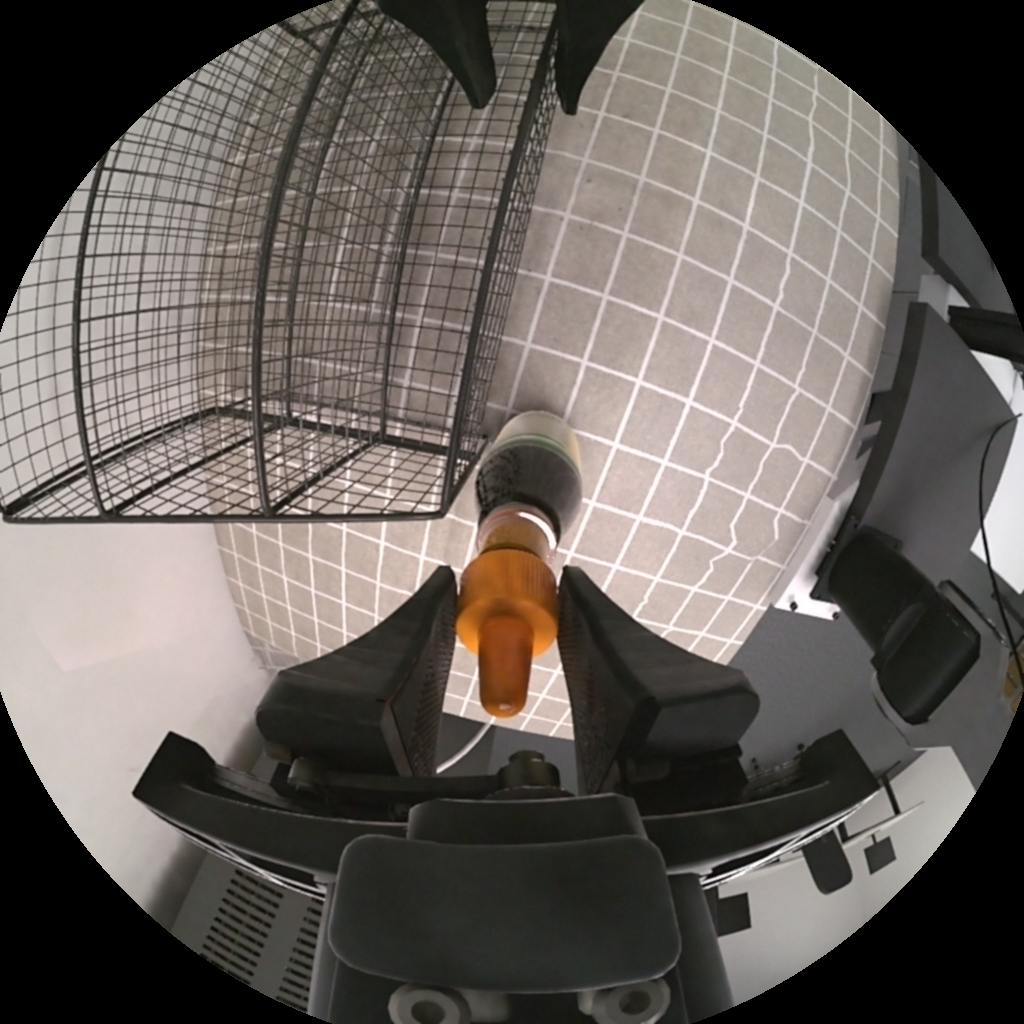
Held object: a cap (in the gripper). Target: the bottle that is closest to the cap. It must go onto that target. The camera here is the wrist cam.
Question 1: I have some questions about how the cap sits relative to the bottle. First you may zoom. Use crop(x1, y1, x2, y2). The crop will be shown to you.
crop(350, 470, 610, 730)
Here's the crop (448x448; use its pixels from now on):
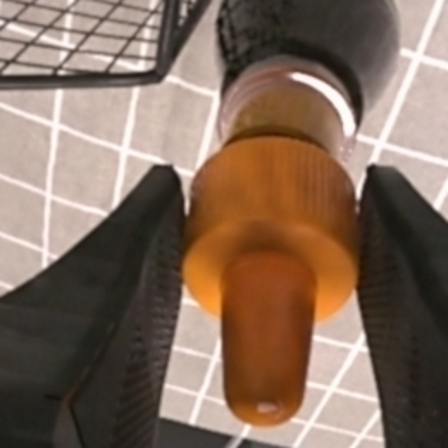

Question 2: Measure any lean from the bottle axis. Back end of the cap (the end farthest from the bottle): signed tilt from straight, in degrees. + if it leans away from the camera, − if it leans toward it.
3°

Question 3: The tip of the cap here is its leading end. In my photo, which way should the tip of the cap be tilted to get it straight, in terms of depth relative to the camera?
Away from the camera

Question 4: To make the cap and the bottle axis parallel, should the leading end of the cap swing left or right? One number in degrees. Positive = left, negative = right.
-6

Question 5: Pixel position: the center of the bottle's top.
(275,178)

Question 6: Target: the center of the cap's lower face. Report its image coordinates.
(272,203)

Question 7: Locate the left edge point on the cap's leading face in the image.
(189,190)

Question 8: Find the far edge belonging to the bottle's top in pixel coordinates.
(265,225)

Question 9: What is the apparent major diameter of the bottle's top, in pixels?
126 px

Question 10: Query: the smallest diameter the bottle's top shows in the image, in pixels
100 px

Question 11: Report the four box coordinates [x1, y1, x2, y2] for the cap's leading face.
[188, 135, 356, 260]

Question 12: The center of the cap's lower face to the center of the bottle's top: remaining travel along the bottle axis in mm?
8.2 mm

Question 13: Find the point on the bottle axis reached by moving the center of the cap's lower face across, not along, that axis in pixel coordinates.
(269,203)

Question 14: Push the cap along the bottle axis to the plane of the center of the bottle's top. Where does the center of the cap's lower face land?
(278,178)
